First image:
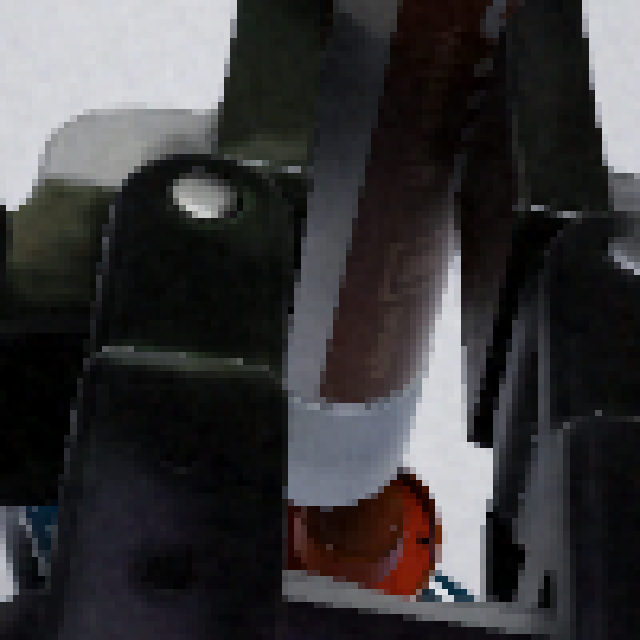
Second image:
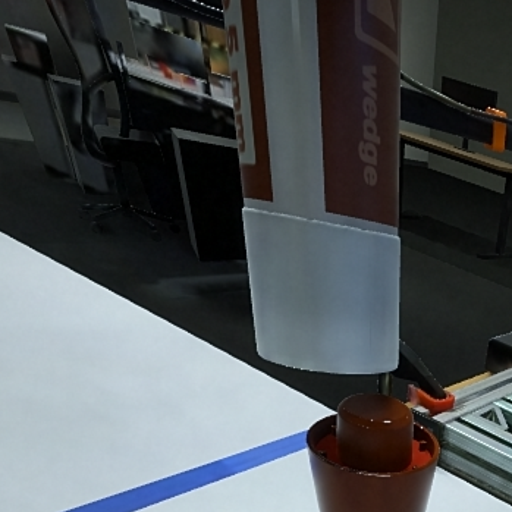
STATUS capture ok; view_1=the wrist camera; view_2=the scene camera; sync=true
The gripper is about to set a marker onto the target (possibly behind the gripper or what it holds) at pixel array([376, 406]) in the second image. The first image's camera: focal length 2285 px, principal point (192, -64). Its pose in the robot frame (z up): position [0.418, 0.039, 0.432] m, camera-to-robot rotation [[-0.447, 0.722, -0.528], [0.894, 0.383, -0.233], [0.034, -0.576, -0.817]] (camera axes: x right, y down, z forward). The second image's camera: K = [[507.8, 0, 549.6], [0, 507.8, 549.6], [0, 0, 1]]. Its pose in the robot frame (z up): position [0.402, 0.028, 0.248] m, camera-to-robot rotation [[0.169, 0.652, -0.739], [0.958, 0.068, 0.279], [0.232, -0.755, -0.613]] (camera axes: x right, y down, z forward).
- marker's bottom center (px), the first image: (317, 429)
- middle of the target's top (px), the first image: (355, 510)
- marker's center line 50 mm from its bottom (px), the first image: (389, 95)
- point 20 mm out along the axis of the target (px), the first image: (375, 430)
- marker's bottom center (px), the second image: (331, 359)
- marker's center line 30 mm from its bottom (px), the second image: (319, 83)
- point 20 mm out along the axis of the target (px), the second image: (380, 250)
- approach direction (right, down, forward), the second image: [-0.23, 0.76, 0.61]
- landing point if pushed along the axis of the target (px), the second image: (332, 386)
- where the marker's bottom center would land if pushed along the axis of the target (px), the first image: (314, 445)
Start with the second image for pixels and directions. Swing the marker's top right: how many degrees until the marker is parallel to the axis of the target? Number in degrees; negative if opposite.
1
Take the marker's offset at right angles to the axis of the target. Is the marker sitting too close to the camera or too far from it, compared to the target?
Too far
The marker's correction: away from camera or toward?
Toward the camera.
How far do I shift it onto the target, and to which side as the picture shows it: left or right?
6.0 mm to the right
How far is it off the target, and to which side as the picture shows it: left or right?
6.0 mm to the left
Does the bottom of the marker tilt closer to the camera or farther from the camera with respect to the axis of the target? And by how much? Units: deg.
closer, 11°
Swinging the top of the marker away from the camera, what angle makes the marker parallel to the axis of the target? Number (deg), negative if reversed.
-11
